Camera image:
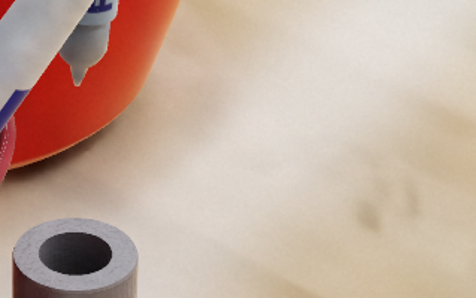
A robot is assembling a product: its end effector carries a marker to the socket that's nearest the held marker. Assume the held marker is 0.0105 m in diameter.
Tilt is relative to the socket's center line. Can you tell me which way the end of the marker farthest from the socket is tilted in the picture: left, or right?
Right
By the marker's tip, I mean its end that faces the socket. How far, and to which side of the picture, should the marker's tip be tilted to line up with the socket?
4.7° to the right
